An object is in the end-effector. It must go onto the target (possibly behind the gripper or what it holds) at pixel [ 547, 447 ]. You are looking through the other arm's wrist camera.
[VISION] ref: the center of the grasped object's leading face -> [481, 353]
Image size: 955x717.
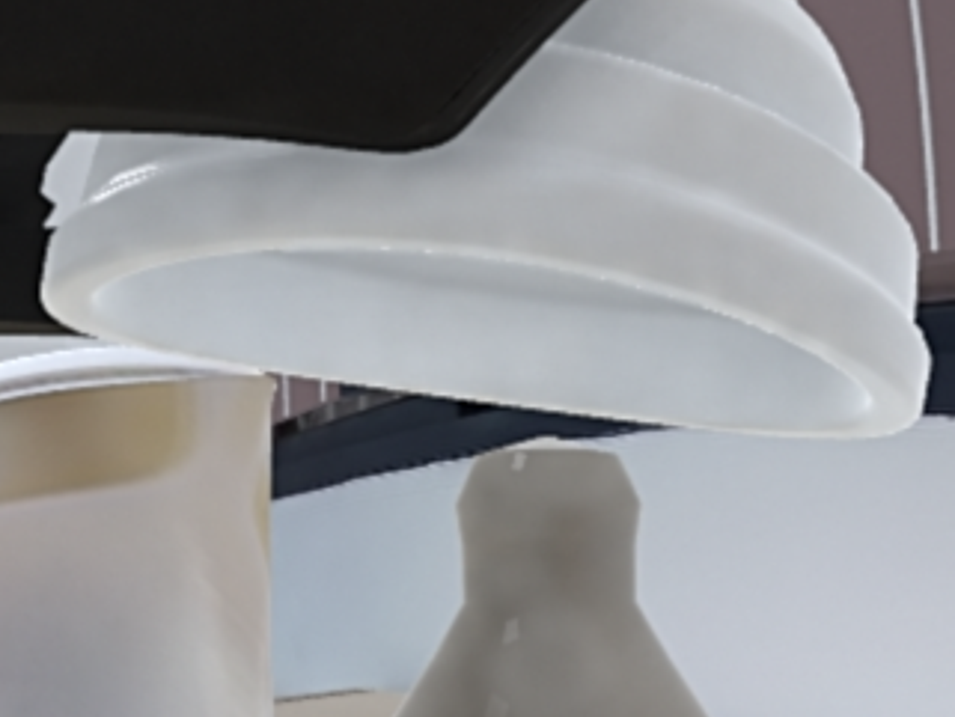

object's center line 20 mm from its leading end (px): [530, 70]
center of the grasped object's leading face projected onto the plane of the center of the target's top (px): [483, 436]
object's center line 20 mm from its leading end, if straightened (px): [474, 73]
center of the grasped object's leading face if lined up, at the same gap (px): [545, 369]

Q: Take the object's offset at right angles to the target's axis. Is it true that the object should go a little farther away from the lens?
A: Yes

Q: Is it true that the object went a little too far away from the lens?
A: No

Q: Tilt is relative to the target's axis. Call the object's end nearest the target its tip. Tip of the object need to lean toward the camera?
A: Yes

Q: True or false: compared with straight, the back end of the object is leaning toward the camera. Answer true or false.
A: true

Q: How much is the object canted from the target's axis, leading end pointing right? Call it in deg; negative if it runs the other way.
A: -10

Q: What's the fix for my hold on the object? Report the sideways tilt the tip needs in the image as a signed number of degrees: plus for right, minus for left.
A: 10°
